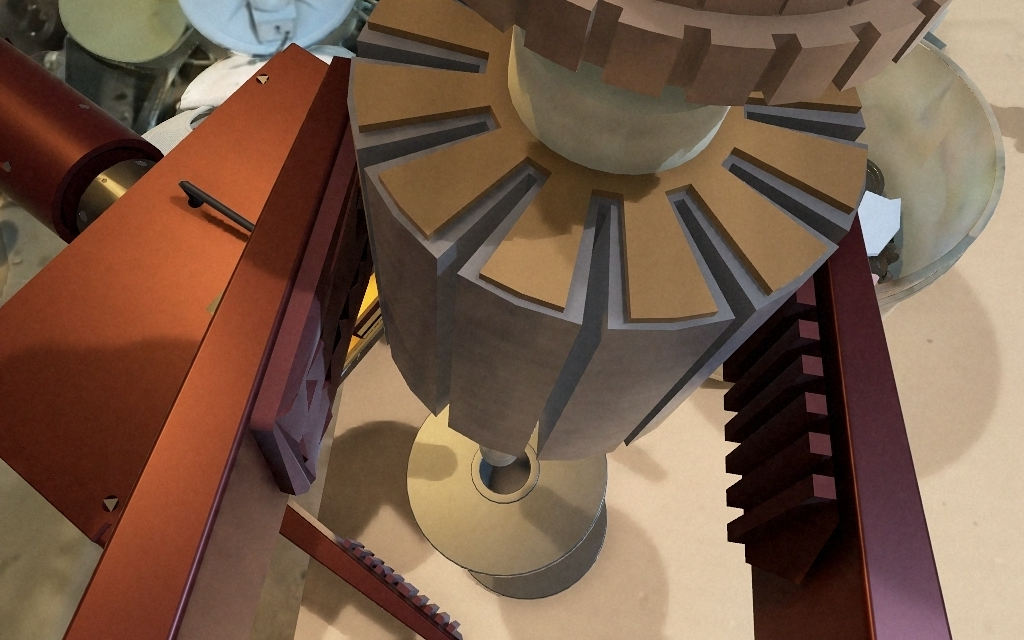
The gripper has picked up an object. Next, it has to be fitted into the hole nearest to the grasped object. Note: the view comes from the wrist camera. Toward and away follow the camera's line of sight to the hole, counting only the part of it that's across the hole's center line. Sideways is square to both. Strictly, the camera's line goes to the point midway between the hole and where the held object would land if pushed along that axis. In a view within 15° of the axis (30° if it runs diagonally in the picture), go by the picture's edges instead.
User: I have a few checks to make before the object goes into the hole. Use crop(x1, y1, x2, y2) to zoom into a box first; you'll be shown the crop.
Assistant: crop(420, 400, 570, 550)
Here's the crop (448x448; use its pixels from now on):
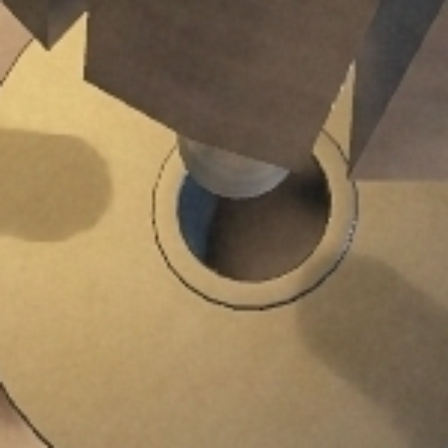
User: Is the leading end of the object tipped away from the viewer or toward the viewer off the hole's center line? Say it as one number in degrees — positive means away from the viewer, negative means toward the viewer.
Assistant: 7.2
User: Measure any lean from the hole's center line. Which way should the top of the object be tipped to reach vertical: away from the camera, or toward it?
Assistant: away
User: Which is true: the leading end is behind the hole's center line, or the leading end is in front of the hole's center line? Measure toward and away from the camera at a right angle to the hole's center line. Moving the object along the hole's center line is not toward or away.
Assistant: In front
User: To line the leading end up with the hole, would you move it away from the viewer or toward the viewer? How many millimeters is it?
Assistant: 1.2 mm away
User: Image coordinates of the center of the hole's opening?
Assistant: (253, 204)
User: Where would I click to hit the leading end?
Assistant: (237, 140)
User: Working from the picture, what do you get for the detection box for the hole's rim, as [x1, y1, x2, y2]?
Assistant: [179, 130, 329, 280]
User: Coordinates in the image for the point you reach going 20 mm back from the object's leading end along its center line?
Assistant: (260, 69)
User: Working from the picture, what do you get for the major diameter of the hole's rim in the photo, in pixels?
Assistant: 152
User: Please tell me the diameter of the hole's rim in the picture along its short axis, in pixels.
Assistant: 145
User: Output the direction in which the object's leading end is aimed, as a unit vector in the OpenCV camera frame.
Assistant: [-0.10, 0.42, 0.90]
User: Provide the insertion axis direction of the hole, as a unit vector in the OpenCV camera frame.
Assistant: [0.12, 0.45, 0.88]
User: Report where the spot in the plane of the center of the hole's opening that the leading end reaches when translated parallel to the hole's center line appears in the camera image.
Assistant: (269, 210)
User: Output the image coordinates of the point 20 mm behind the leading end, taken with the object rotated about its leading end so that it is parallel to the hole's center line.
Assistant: (199, 61)
